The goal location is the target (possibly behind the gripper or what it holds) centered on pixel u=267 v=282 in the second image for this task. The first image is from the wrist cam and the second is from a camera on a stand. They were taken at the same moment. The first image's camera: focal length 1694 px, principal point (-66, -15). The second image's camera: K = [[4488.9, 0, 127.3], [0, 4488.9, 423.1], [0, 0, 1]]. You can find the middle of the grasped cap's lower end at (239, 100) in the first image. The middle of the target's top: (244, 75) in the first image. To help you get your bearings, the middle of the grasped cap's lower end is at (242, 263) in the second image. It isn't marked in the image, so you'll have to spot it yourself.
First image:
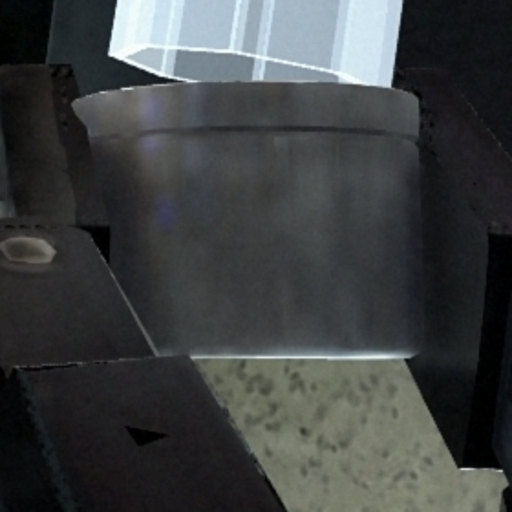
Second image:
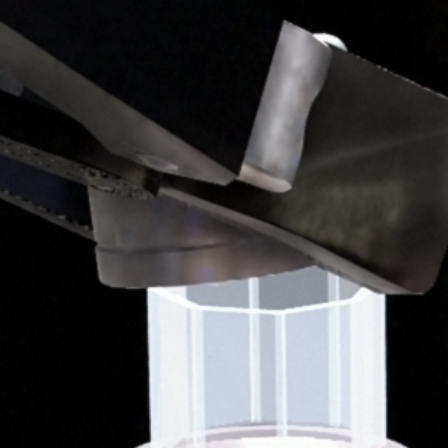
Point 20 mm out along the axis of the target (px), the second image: (263, 107)
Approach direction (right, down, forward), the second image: [0.04, 0.96, 0.29]
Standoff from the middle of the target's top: 3.0 mm
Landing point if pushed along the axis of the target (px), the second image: (243, 289)
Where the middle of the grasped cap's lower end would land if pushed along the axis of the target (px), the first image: (244, 69)
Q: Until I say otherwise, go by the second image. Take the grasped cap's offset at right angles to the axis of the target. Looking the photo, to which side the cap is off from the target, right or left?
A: Left
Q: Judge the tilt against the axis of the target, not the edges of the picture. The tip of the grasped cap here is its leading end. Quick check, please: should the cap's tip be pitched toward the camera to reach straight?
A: No
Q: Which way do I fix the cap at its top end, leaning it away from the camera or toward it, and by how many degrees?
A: Toward the camera, 7°
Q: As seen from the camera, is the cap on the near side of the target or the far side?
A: near
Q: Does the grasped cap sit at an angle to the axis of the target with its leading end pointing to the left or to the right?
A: Right
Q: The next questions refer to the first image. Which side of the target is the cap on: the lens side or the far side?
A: the lens side
